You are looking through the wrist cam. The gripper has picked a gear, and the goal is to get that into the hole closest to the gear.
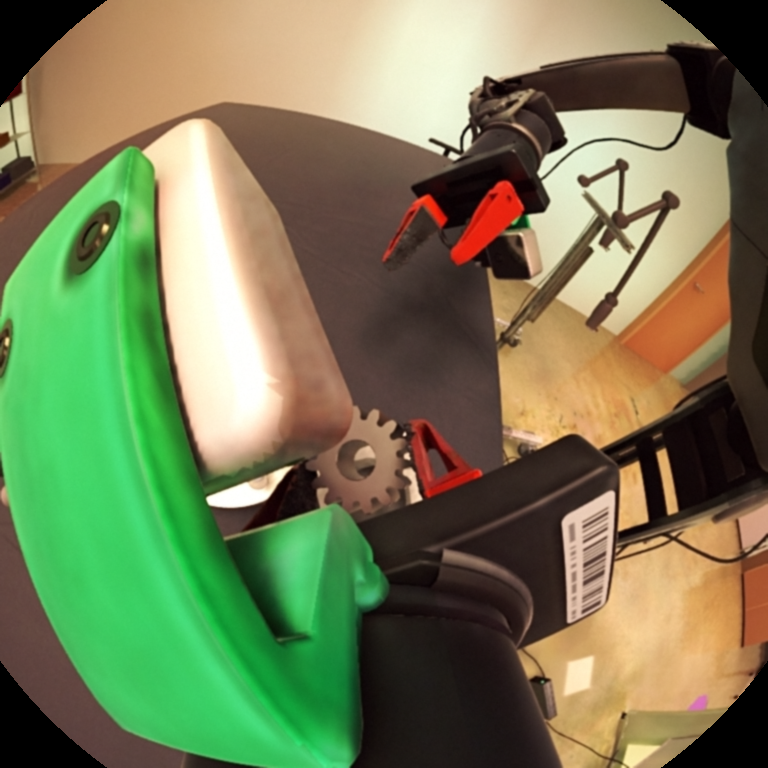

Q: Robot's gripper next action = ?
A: Swing the gear's tail end 6.5° toward the top of the picture, pivoting on its leading end. Move the gear 12 mm left and 16 mm toward the bottom of the picture. Then guide it straight in.
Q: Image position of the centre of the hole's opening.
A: (368, 499)
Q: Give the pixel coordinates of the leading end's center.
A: (370, 461)
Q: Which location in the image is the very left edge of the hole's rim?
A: (332, 498)
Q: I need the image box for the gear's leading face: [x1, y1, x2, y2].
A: [326, 416, 416, 507]
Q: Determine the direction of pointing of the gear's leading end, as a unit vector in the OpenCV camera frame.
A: [0.18, 0.26, 0.95]
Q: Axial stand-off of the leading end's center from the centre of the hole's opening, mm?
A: Hard to tell from nearly end-on: about 26 to 46 mm. A side view would help.
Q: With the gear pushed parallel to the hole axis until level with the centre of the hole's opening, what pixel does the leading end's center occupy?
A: (388, 472)
